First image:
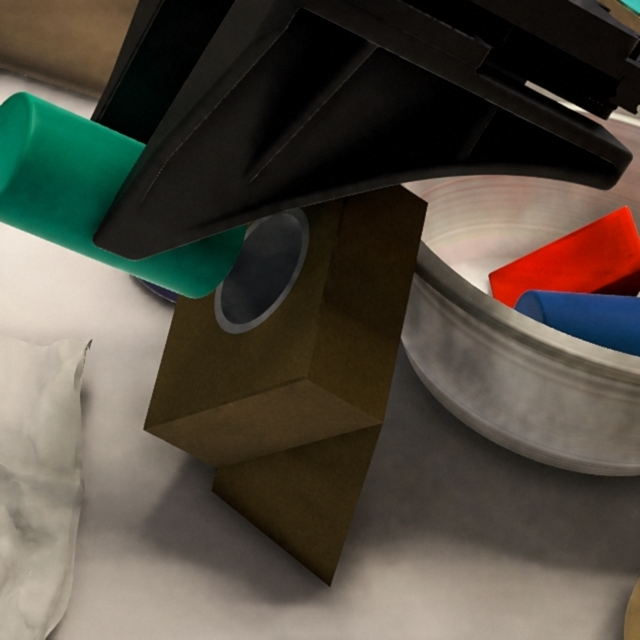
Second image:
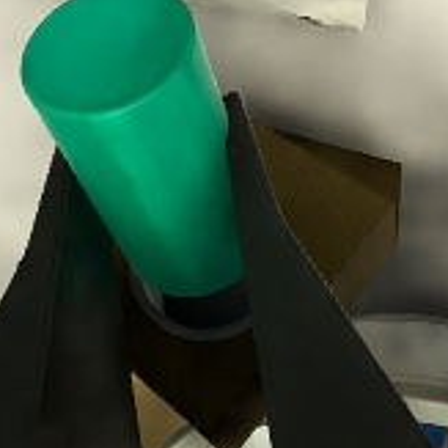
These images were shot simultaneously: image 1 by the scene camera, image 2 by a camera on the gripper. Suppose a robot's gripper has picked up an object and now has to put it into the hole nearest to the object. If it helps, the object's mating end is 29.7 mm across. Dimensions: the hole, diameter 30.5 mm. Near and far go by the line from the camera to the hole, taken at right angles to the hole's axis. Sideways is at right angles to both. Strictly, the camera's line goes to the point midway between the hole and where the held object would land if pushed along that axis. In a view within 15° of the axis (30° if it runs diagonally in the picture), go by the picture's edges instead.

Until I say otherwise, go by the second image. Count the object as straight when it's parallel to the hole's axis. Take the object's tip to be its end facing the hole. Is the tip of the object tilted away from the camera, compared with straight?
No

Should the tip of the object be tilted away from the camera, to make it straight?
Yes

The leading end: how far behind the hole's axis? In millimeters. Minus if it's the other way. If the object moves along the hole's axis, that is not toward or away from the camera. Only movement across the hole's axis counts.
0.2
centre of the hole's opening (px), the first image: x=260, y=268
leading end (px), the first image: x=214, y=242
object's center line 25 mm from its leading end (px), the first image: x=127, y=205
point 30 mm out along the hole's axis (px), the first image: x=166, y=212
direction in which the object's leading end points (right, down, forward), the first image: [0.79, 0.32, 0.52]
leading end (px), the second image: x=193, y=233
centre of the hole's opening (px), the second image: x=206, y=261
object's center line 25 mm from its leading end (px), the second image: x=161, y=166
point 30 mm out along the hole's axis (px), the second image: x=175, y=204
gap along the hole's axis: 14.6 mm
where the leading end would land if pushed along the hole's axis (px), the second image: x=207, y=260
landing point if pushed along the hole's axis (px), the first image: x=259, y=268

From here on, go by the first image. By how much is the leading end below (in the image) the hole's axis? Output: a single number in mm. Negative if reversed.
0.2

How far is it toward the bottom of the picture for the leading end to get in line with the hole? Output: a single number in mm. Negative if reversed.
-0.2
